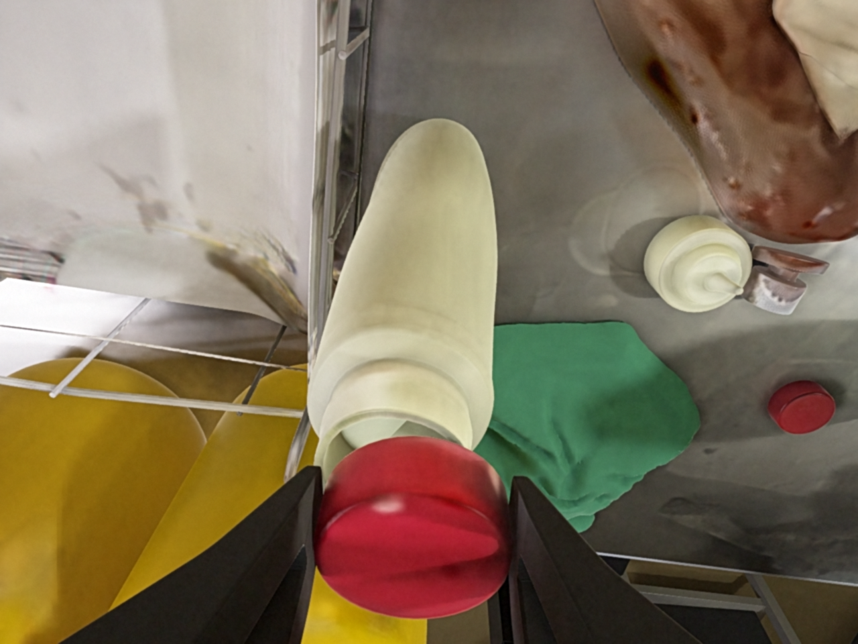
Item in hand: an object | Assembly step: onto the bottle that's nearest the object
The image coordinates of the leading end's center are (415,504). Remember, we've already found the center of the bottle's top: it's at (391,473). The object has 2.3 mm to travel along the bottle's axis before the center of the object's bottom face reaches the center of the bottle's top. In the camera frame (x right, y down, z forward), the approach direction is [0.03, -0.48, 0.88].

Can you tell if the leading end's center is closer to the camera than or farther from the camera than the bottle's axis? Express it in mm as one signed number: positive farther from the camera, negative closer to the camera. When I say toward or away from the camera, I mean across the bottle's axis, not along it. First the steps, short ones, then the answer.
Leading end at (415,504), bottle at (391,473)
Gap along the axis ≈ 2.3 mm
Pushed straight on, it lands at (416,496)
Its miss has a component of 20.9 px farther from the camera
Scale that way ≈ 3.45 px/mm
Offset = 20.9 / 3.45 = 6.1 mm
=> +6.1
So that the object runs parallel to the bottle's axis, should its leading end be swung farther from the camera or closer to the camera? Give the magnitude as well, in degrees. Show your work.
If it were straight, the object would be seen about 48° from end-on
It's seen about 49° from end-on
Its tail end leans 49 - 48 = 1° farther from the camera, so its leading end points closer to the camera
=> Farther, 1°
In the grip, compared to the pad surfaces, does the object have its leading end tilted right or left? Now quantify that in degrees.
0°
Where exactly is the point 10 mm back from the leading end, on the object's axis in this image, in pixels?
(413,546)
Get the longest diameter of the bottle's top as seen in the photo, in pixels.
159 px
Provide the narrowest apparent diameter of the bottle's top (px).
117 px
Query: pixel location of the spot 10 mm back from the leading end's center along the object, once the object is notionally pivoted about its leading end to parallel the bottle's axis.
(413,545)
